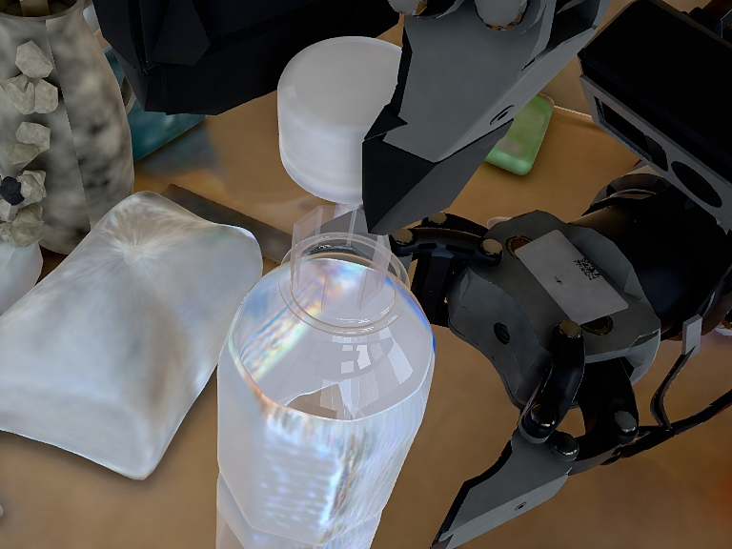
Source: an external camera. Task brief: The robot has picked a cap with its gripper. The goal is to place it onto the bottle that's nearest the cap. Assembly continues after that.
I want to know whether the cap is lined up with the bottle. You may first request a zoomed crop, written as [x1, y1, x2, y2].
[130, 0, 550, 420]
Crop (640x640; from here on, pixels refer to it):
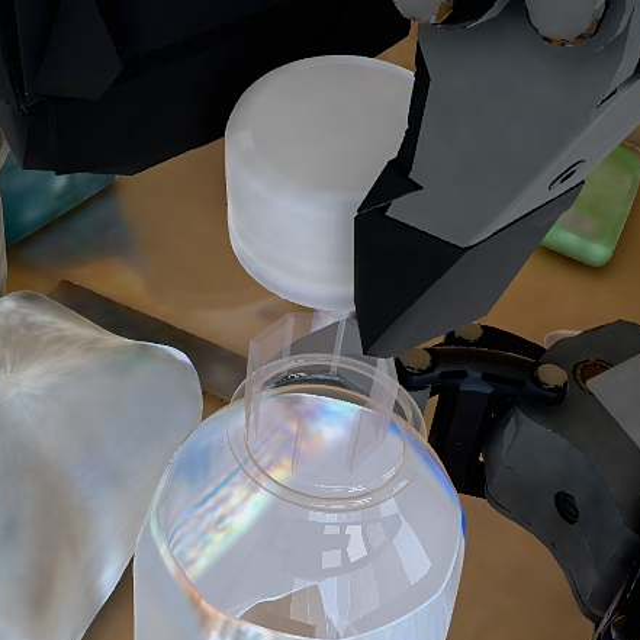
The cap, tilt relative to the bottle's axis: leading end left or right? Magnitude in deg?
5 degrees right
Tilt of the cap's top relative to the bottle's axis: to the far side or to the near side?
near side
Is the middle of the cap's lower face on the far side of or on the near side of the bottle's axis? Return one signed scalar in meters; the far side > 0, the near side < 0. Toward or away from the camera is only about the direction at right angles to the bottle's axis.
-0.0044
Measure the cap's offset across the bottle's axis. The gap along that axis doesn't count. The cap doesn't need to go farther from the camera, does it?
Yes, it does.
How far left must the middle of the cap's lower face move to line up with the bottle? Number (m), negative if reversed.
-0.0008
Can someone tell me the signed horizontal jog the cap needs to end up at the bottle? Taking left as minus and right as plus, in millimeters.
+0.8 mm
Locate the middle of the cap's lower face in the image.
(341, 226)
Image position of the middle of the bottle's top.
(323, 362)
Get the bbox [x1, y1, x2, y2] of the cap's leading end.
[229, 149, 452, 312]
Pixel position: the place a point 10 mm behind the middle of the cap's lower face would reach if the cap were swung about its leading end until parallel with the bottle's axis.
(351, 164)
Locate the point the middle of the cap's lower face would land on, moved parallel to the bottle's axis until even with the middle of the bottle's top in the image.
(315, 381)
